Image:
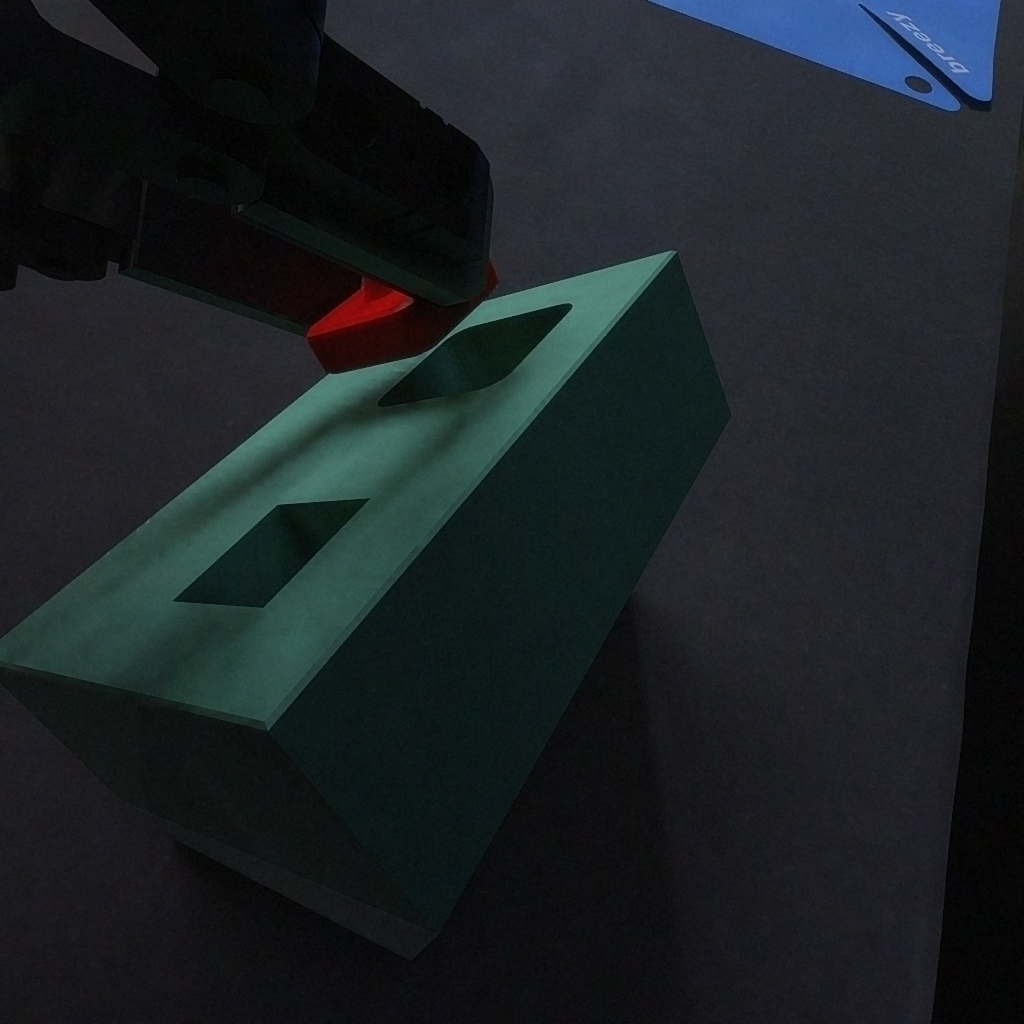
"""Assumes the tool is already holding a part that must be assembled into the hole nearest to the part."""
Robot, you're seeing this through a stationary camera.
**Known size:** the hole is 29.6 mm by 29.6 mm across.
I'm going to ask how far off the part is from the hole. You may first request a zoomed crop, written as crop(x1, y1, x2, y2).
crop(240, 130, 650, 540)
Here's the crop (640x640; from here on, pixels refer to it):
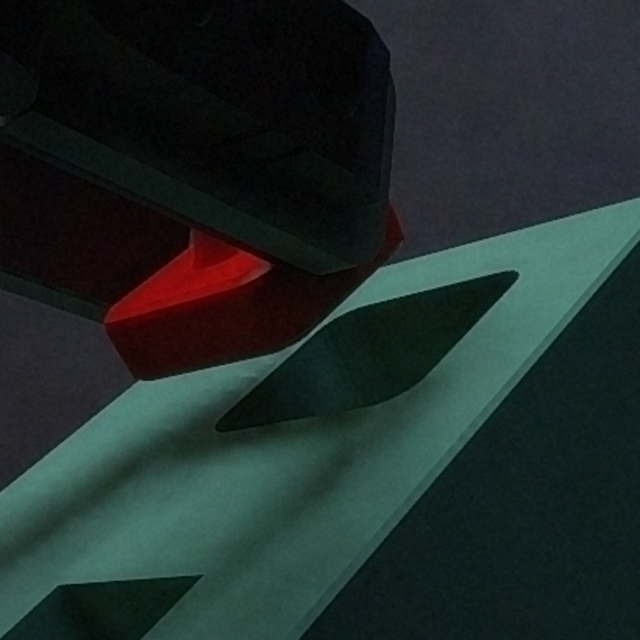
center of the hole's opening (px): (366, 350)
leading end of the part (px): (272, 312)
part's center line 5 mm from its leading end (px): (250, 270)
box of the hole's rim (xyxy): [199, 263, 533, 437]
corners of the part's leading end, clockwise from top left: (123, 391), (255, 280), (421, 233), (294, 353)
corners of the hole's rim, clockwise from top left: (199, 437), (338, 312), (533, 263), (402, 400)
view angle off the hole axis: 74 degrees
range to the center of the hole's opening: 13.9 cm
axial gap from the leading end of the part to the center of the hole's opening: 8.7 mm
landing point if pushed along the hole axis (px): (309, 383)
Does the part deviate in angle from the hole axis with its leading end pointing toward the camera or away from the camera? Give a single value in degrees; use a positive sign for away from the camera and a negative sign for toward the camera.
+1
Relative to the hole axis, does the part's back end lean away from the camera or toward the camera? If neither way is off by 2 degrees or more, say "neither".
neither
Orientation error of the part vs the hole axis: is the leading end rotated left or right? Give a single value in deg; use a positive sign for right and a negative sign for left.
0
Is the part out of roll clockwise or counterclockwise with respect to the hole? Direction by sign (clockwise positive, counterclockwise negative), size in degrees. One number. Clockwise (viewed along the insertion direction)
0
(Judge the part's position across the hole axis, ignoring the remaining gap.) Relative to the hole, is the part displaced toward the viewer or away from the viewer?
Toward the viewer
